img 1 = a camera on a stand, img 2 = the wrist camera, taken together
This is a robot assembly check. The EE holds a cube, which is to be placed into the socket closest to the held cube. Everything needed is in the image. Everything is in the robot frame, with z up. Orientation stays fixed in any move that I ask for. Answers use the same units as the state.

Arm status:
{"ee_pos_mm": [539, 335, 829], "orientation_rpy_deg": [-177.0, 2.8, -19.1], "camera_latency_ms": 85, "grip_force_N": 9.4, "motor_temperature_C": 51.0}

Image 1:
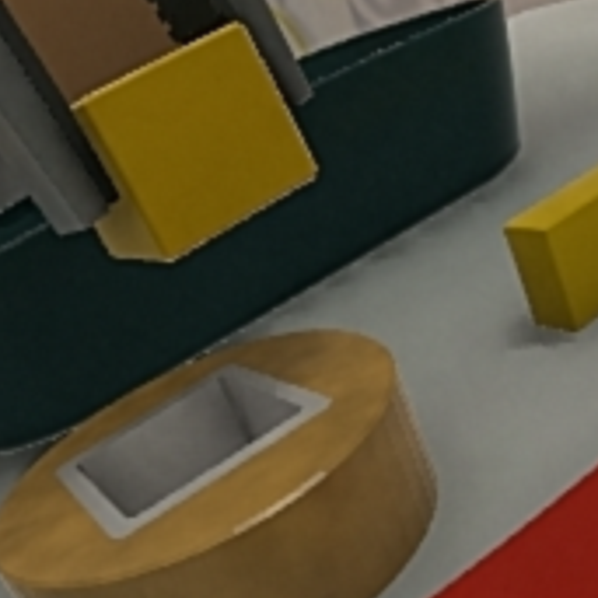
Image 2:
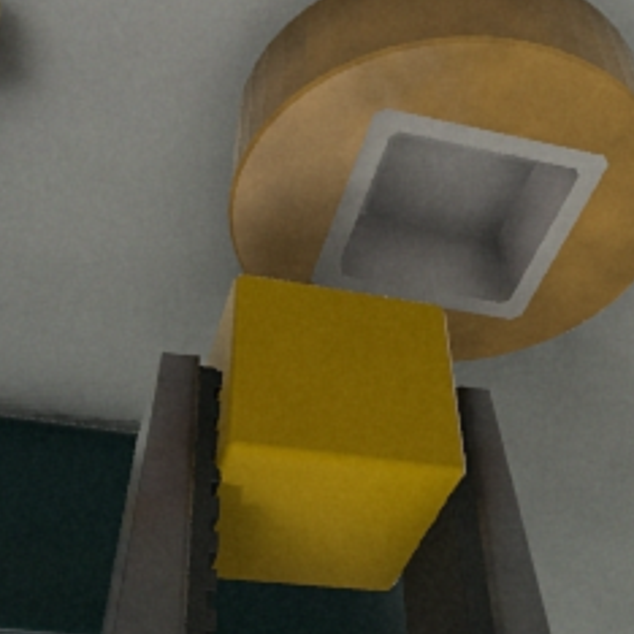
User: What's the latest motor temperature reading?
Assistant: 51.0 C

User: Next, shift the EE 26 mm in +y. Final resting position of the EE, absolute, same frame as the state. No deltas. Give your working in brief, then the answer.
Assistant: Now at [539, 335, 829]
Move by [0, 26, 0]
x: 539 + 0 = 539
y: 335 + 26 = 361
z: 829 + 0 = 829
Final answer: [539, 361, 829]
